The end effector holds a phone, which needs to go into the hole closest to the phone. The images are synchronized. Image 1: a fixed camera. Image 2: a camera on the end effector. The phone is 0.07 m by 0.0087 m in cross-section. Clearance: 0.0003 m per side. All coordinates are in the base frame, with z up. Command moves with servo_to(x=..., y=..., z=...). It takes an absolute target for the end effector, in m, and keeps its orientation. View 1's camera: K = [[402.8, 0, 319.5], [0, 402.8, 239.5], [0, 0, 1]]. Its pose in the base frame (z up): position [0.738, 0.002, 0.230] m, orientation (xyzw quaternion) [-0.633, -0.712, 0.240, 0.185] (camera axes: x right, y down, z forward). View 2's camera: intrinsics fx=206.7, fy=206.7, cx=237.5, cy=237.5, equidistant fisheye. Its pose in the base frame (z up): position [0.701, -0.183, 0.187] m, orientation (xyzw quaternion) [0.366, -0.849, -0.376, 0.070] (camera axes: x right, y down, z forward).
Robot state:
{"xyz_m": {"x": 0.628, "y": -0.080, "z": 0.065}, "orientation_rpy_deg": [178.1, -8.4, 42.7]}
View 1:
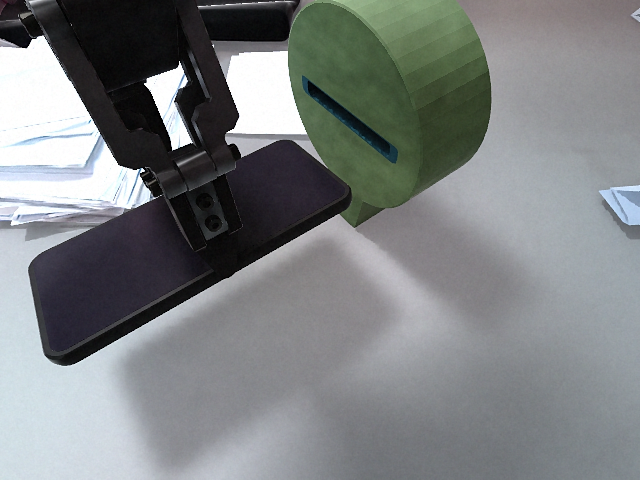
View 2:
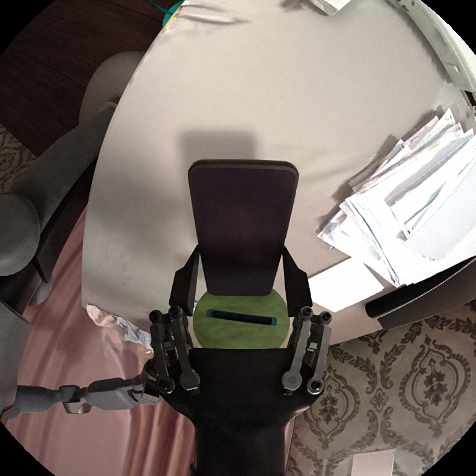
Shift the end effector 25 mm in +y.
servo_to(x=0.628, y=-0.055, z=0.065)
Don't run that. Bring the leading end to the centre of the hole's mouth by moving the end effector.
servo_to(x=0.609, y=-0.068, z=0.085)
